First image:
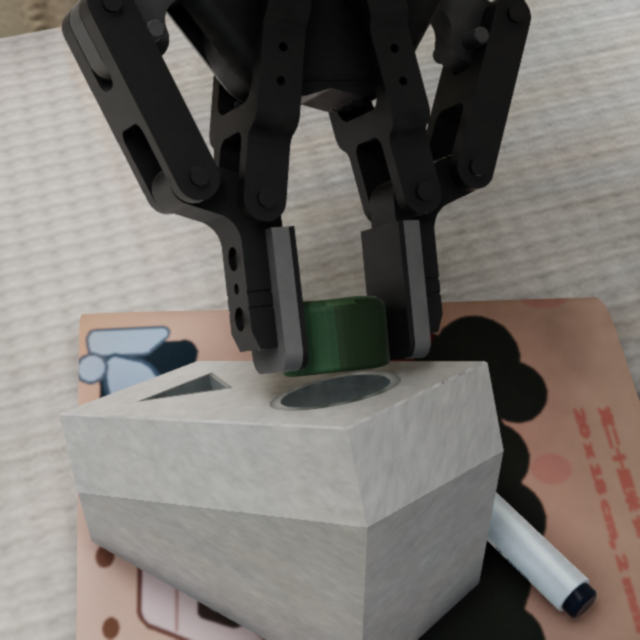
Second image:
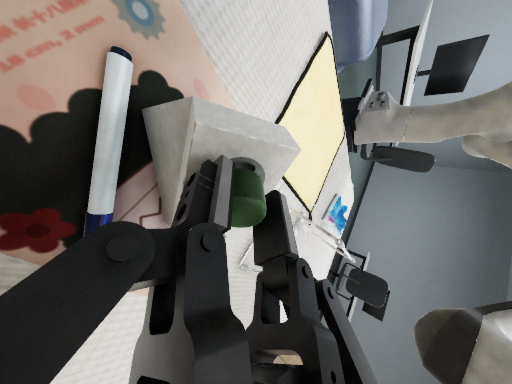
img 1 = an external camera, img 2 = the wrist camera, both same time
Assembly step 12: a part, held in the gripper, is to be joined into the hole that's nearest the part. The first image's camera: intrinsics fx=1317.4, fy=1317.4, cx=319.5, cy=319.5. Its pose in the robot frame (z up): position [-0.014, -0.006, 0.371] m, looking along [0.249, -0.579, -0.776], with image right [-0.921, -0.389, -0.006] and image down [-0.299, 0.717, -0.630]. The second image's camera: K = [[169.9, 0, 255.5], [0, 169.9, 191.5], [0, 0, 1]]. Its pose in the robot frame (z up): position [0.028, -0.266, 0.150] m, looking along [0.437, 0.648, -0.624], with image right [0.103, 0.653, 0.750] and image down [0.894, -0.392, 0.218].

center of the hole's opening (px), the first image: (335, 390)
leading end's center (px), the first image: (337, 371)
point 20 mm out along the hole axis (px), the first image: (321, 320)
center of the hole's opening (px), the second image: (236, 182)
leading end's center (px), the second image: (238, 186)
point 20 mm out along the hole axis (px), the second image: (243, 208)
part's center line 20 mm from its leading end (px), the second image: (237, 215)
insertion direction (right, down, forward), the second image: [-0.26, -0.75, 0.61]
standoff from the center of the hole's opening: 5.1 mm
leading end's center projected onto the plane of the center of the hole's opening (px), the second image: (236, 180)
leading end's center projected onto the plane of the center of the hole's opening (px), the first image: (341, 389)
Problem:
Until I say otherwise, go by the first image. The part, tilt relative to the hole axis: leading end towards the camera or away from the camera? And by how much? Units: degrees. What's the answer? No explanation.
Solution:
towards, 11 deg
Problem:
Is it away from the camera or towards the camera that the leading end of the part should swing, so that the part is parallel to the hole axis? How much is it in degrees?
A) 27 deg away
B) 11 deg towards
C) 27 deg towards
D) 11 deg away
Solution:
D
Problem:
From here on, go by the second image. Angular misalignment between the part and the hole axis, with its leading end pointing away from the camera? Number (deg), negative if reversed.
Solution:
3
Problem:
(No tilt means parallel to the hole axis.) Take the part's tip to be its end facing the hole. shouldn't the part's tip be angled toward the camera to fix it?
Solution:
yes
